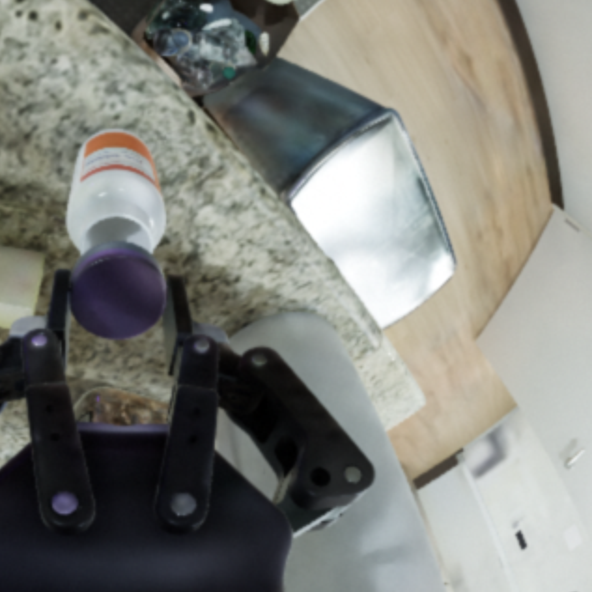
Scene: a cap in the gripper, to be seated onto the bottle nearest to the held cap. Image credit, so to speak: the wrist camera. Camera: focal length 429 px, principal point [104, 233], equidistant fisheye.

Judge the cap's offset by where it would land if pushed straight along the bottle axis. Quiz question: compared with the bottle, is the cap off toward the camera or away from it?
Away from it

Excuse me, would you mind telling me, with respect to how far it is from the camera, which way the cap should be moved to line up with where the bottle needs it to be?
Nearer the camera

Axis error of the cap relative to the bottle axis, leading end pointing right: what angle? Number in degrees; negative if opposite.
-2

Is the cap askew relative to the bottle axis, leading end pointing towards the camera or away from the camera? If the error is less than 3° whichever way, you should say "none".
Away

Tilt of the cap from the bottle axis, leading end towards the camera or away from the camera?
Away
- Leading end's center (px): [116, 284]
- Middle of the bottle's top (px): [116, 246]
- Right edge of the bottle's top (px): [154, 245]
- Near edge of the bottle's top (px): [115, 213]
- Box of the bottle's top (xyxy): [79, 213, 154, 276]
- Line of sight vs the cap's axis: 28°
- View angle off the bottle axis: 33°
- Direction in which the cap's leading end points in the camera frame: [-0.01, -0.37, 0.93]
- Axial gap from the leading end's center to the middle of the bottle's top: 22.0 mm
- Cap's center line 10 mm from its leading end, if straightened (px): [117, 299]
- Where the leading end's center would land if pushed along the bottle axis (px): [116, 254]
